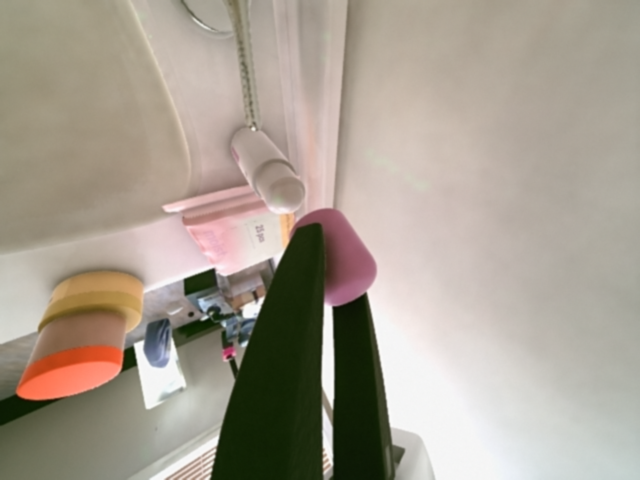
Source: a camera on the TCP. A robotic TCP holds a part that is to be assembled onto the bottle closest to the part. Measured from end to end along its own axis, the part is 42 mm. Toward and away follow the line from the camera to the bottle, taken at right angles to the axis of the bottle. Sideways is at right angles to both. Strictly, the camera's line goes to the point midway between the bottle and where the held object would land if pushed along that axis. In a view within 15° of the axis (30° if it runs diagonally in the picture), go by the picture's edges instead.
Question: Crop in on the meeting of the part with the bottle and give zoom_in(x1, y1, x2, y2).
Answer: zoom_in(250, 170, 370, 290)
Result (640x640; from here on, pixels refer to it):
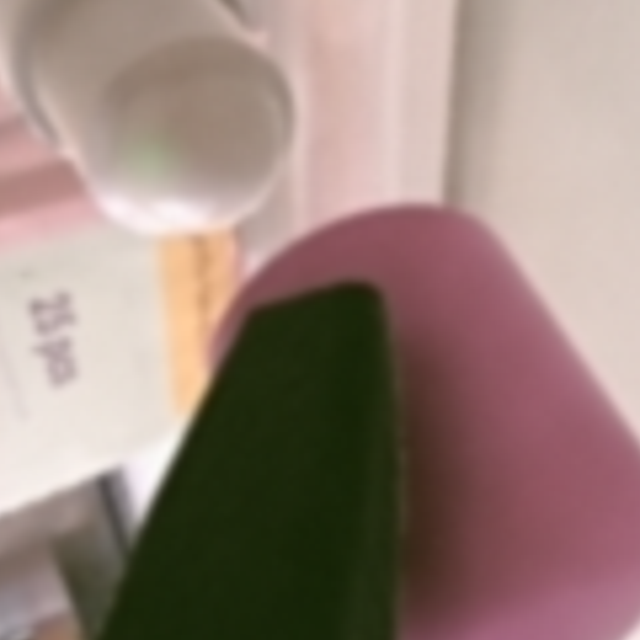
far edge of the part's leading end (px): (419, 411)

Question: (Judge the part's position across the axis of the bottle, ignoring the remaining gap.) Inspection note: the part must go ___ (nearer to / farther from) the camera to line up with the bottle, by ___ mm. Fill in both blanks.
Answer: Nearer to, 2 mm
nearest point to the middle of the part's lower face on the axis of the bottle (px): (336, 341)
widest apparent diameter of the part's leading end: 331 px
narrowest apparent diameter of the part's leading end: 211 px
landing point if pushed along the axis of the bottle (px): (253, 184)
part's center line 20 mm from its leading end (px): (438, 470)
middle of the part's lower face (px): (365, 335)
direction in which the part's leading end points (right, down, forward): [-0.37, -0.70, 0.61]
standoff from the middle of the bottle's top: 31 mm

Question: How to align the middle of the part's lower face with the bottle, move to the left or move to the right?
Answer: left
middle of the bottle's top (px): (226, 187)

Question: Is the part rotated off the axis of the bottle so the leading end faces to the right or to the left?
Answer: right

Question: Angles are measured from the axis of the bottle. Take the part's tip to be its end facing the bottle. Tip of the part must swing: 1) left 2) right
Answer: 1
